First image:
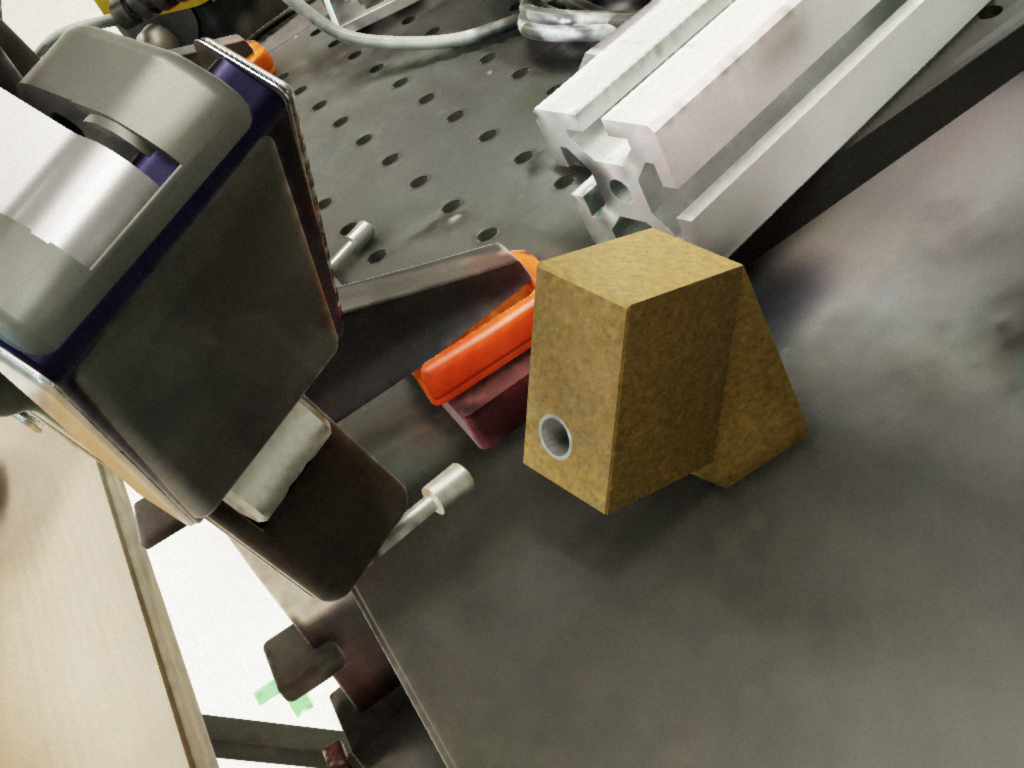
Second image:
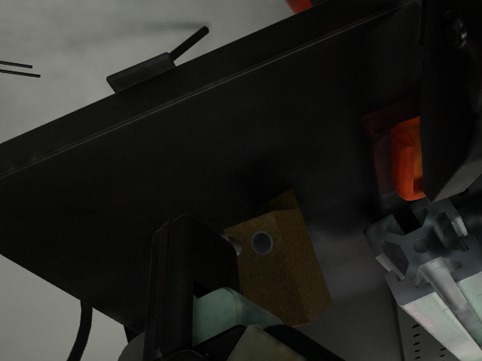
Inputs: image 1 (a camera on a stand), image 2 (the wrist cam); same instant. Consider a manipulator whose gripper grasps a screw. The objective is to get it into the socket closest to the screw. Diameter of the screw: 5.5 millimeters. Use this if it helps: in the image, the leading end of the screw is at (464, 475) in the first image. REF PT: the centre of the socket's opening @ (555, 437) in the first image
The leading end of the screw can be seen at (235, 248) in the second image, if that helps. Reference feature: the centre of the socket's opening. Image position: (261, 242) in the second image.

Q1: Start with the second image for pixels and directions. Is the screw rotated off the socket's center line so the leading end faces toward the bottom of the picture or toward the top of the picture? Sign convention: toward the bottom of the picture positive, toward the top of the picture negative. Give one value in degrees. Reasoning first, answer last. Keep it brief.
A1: Leading end at (235, 248)
10 mm back along its center line: (216, 241)
If it were straight, that would be at (219, 252)
The difference has a component of 11.6 px toward the top of the picture
At about 3.43 px/mm, that's 11.6 / 3.43 = 3.4 mm
Its tail end leans asin(3.4 / 10) = 20° that way, so its leading end points toward the bottom of the picture
Answer: 20
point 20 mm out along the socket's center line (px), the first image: (469, 473)
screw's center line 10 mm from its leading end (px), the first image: (420, 511)
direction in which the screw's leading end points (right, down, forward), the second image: [0.54, 0.34, 0.77]
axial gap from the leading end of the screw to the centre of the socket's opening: 20.8 mm
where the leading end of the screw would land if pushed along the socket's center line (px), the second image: (262, 242)
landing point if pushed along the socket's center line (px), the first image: (553, 437)
